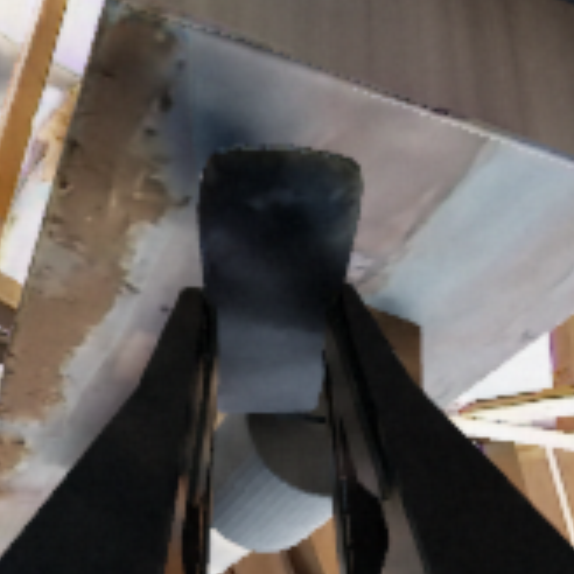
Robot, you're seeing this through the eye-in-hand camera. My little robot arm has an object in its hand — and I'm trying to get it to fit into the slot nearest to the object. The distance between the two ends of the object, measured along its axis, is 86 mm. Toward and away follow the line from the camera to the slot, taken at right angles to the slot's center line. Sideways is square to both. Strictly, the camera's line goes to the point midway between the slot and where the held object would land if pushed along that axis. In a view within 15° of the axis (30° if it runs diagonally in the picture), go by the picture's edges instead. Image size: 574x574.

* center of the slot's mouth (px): x=322, y=419
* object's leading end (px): x=266, y=411
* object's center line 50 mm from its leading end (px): x=273, y=290
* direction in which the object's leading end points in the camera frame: [-0.07, 0.46, 0.89]
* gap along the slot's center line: 4 mm
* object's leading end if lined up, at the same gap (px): x=328, y=413
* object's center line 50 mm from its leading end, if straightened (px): x=355, y=300
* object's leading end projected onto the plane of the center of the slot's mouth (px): x=261, y=417
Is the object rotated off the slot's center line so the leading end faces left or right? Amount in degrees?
right, 13.5 deg
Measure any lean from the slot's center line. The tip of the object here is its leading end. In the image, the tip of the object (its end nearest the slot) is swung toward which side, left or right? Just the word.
right
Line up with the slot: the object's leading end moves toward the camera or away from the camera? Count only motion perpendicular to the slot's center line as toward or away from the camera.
away
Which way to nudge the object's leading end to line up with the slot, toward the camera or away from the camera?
away
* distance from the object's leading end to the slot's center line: 15 mm
